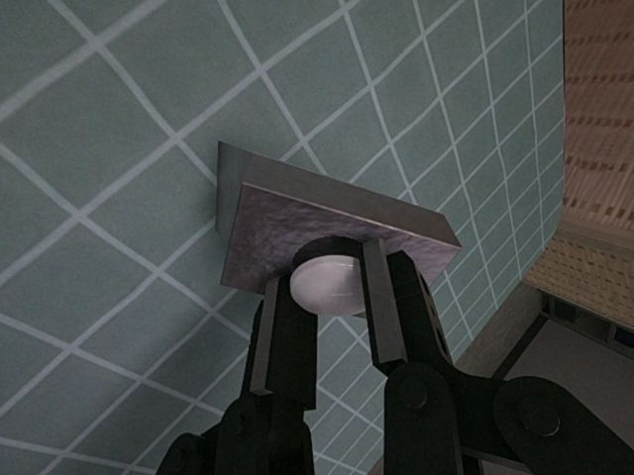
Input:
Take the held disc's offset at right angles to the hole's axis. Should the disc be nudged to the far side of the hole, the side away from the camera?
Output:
Yes

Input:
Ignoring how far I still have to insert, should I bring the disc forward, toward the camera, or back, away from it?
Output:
I should bring it back.

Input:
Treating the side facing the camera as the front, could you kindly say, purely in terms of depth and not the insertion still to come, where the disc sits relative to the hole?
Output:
In front of it

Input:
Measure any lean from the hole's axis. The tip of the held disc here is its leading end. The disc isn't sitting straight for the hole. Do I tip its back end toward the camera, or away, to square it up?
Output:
Toward

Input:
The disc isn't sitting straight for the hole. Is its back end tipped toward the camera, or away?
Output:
Away

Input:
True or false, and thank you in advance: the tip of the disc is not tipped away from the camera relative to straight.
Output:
True

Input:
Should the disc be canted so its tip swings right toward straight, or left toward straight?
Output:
Left
